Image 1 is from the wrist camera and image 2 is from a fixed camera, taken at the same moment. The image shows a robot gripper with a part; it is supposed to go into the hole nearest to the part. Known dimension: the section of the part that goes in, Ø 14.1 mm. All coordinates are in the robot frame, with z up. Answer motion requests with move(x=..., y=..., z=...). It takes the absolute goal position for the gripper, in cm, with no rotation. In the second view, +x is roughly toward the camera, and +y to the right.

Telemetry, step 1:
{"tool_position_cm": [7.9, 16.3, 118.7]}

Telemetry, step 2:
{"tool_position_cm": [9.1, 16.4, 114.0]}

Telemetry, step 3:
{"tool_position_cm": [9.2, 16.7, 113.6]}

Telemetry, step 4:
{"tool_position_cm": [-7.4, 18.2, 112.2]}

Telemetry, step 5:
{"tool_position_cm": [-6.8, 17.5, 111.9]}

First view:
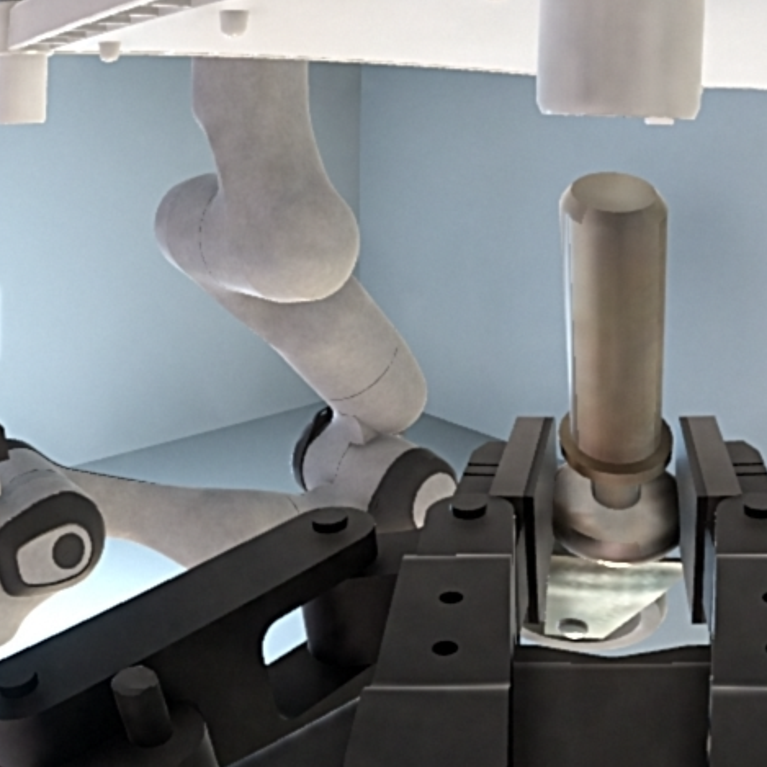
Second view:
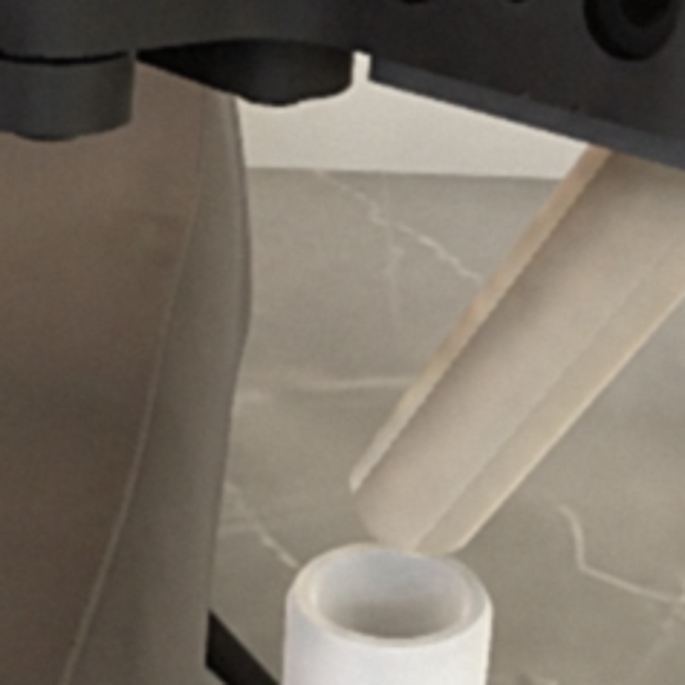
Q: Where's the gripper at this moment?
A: [-6.8, 17.5, 111.9]
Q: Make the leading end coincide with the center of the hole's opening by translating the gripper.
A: move(x=-6.8, y=17.5, z=111.0)
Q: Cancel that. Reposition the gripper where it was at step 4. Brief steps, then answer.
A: Now at [-6.8, 17.5, 111.9]
Move by [-0.6, 0.7, 0.3]
x: -6.8 - 0.6 = -7.4
y: 17.5 + 0.7 = 18.2
z: 111.9 + 0.3 = 112.2
=> move(x=-7.4, y=18.2, z=112.2)
